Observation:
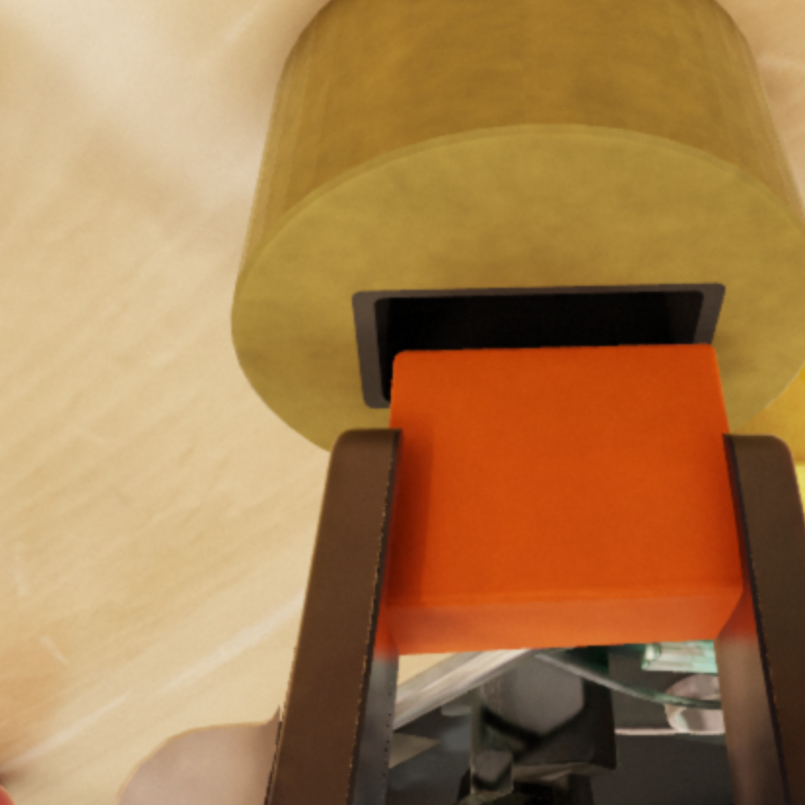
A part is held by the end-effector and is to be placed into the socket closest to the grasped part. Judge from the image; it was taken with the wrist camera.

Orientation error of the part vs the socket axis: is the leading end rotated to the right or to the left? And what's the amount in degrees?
1° right
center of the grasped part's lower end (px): (553, 391)
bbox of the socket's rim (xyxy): [370, 290, 705, 402]
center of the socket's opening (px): (537, 348)
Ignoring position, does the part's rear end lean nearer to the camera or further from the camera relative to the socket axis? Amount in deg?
1° nearer
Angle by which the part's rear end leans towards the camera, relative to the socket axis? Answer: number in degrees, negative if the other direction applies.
1
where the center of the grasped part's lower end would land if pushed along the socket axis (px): (551, 357)
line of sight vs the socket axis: 54°
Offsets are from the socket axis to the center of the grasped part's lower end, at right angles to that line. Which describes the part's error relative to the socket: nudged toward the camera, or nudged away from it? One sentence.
It's nudged away from the camera.
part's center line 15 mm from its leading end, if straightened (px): (562, 506)
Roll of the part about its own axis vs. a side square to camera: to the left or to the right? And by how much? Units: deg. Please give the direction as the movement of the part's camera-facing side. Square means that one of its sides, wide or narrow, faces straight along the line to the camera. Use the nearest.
3° right
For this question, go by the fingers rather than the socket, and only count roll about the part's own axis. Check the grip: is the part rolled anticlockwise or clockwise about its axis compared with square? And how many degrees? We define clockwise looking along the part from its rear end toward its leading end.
2° anticlockwise
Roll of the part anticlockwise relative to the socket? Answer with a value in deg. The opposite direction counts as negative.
1
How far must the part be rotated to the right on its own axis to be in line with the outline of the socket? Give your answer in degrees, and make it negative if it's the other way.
1
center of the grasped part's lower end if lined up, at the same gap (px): (539, 382)
